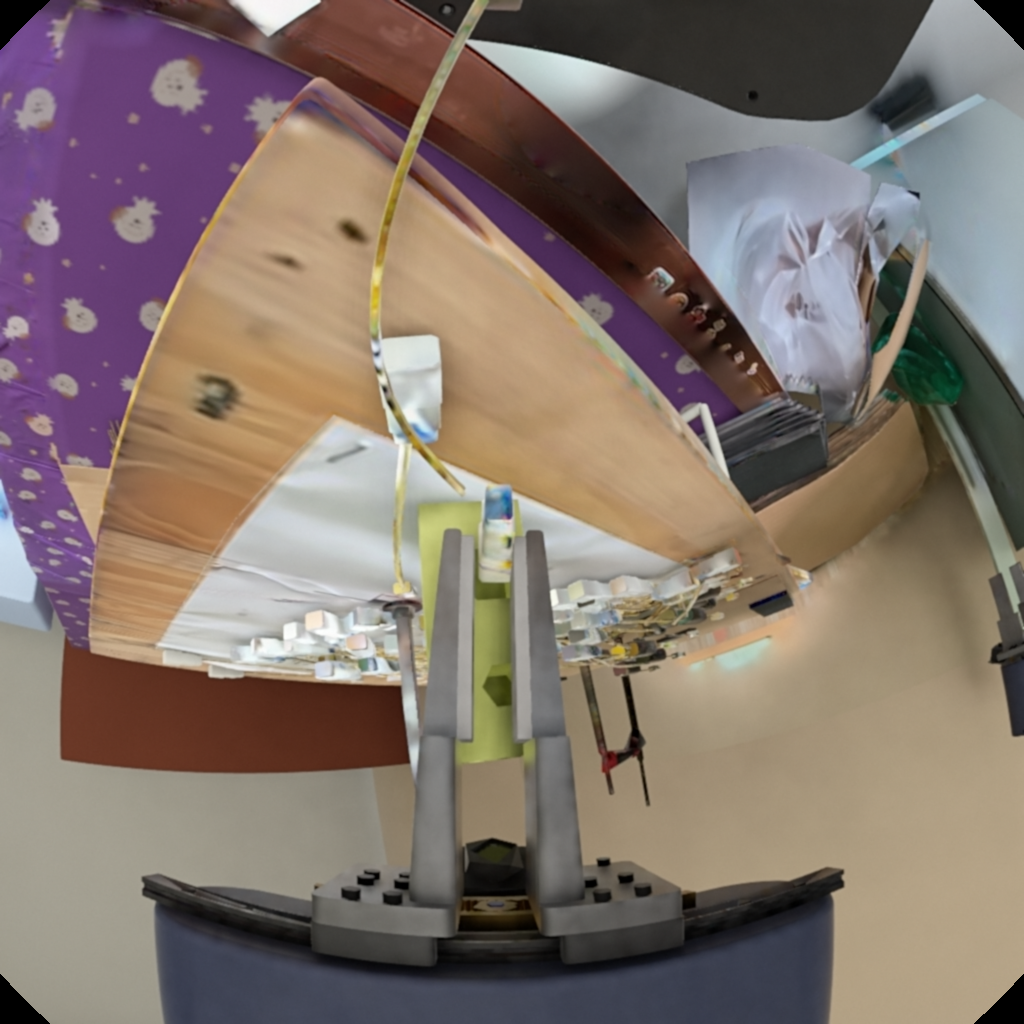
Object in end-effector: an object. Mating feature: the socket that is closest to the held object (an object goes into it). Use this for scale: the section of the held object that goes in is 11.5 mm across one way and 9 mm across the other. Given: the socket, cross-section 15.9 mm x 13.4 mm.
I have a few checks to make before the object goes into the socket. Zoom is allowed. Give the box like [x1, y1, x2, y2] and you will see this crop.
[400, 470, 580, 650]
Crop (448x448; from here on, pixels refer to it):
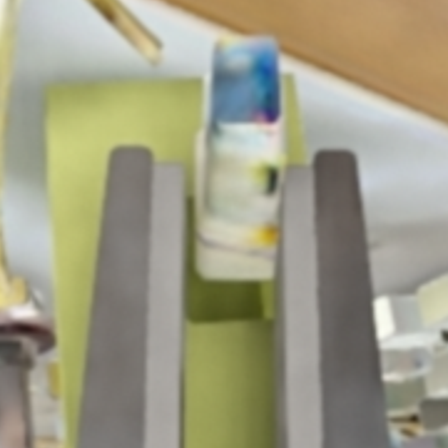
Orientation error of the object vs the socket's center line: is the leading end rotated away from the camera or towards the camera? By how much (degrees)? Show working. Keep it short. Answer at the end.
If it were straight, the object would be seen about 23° from end-on
It's seen about 27° from end-on
Its back end leans 27 - 23 = 4° away from the camera, so its leading end points towards the camera
Answer: towards, 4°
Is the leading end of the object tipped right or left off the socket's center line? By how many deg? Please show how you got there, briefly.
Leading end at (236, 234)
30 mm back along its center line: (246, 82)
If it were straight, that would be at (270, 109)
The difference has a component of 29.7 px left
At about 11.19 px/mm, that's 29.7 / 11.19 = 2.7 mm
Its back end leans asin(2.7 / 30) = 5° that way, so its leading end points right
Answer: right, 5°
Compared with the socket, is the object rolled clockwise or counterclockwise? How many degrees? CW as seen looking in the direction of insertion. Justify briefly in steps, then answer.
Across its leading end, its midline runs from (195, 234) to (276, 234)
Matched to the socket, that would run from (195, 238) to (275, 231)
So it's rolled about 6° clockwise
Answer: clockwise, 6°
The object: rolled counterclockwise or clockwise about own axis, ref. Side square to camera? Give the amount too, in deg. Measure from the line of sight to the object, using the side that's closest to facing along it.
counterclockwise, 5°
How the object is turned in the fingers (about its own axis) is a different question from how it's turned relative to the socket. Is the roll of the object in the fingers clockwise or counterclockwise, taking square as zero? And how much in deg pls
counterclockwise, 1°
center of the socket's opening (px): (231, 256)
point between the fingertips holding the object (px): (231, 198)
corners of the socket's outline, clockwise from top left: (167, 197), (279, 190), (296, 316), (180, 325)
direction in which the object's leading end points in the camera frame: [-0.06, 0.55, 0.83]
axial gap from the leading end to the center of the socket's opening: 6.8 mm
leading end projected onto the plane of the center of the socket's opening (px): (230, 256)
